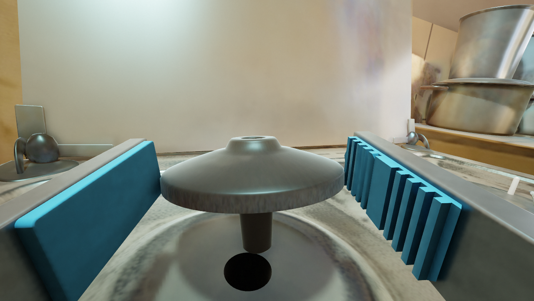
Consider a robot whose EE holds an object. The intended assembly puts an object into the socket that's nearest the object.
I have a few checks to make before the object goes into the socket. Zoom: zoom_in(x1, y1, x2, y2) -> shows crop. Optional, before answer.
zoom_in(160, 101, 360, 301)
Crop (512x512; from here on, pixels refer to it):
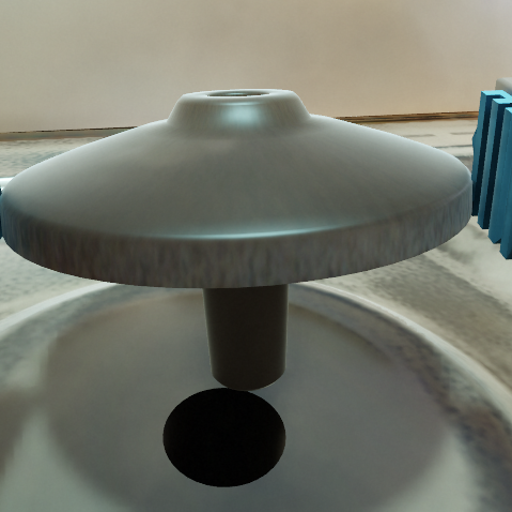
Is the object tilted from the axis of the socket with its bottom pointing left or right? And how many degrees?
right, 7°
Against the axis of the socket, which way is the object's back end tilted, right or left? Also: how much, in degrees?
left, 7°
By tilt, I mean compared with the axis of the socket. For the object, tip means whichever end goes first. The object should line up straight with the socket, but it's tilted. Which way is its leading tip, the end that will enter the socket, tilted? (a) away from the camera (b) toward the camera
b
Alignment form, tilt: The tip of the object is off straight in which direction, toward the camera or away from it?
The tip is off straight by 7° toward the camera.
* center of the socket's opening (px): [225, 432]
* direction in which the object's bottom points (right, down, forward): [0.03, 0.99, 0.15]
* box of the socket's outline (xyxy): [163, 387, 285, 487]
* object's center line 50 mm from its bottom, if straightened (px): [270, 121]
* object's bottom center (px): [248, 370]
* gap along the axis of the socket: 3.1 mm
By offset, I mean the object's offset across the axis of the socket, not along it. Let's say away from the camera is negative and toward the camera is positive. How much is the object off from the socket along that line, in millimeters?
-12.2 mm
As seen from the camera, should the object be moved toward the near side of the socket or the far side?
near
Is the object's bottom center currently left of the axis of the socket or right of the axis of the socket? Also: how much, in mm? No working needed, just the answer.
right, 3.4 mm
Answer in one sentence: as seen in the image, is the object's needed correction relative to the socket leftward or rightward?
Its needed correction is leftward.
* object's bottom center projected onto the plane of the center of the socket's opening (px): [247, 383]
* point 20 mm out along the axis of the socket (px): [232, 333]
